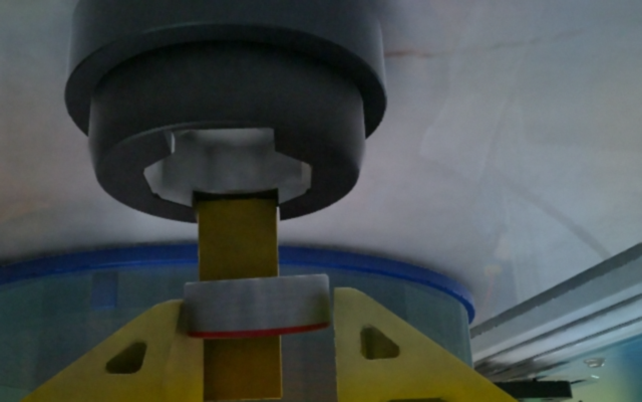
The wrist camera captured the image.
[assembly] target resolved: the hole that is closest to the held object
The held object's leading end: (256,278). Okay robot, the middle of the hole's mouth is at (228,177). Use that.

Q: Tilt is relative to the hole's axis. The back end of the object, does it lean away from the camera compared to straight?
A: Yes

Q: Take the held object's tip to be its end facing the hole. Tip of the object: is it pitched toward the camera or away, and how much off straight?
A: Toward, 16°

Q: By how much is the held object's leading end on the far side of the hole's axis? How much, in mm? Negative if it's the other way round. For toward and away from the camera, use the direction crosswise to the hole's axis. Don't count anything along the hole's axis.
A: +2.6

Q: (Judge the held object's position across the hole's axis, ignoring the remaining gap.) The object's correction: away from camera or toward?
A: Toward the camera.

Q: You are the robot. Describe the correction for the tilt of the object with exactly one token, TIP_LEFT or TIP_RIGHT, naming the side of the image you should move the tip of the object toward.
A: TIP_RIGHT

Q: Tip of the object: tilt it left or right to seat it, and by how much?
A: Right by 3°
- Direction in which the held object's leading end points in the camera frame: [-0.06, -0.99, 0.09]
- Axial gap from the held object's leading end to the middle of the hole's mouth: 15.7 mm
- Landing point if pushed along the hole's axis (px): (255,183)
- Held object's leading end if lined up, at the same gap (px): (228,274)
